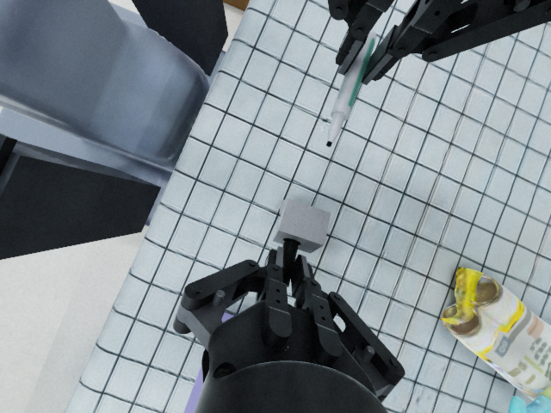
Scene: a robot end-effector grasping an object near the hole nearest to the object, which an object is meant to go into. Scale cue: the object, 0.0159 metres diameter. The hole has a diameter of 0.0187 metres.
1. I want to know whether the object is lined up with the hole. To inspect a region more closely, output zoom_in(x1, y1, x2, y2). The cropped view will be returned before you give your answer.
zoom_in(240, 210, 340, 310)
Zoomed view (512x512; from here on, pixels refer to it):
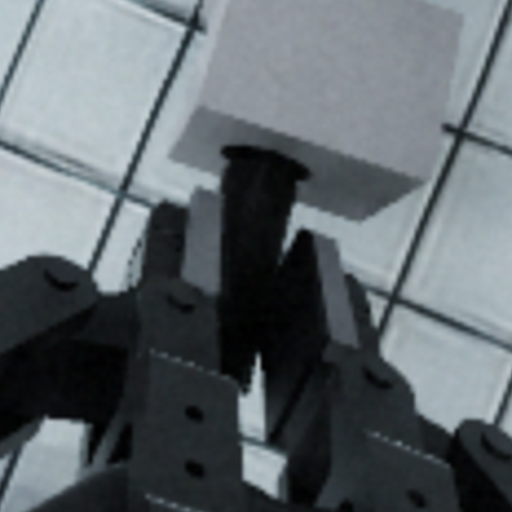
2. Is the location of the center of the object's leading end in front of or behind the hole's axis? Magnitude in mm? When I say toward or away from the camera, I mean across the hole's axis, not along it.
Unclear from this view: probably between 2.0 mm in front and 11.0 mm behind. A closer look or another angle would help.
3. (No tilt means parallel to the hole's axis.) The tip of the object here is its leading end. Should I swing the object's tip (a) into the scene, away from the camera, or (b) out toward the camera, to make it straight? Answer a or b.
b
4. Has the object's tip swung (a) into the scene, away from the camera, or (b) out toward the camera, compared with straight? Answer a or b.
a
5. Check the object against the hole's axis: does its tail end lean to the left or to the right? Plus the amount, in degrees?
Right, 0.3°
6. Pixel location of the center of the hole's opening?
[265, 163]
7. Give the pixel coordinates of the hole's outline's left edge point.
[220, 150]
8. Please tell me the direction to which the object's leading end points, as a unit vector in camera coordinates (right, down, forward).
[0.27, -0.76, 0.60]
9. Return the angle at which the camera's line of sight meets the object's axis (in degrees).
62.4°
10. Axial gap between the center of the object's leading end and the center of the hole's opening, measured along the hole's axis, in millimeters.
1.9 mm
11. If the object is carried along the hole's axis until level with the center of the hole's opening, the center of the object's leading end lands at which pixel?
[262, 171]
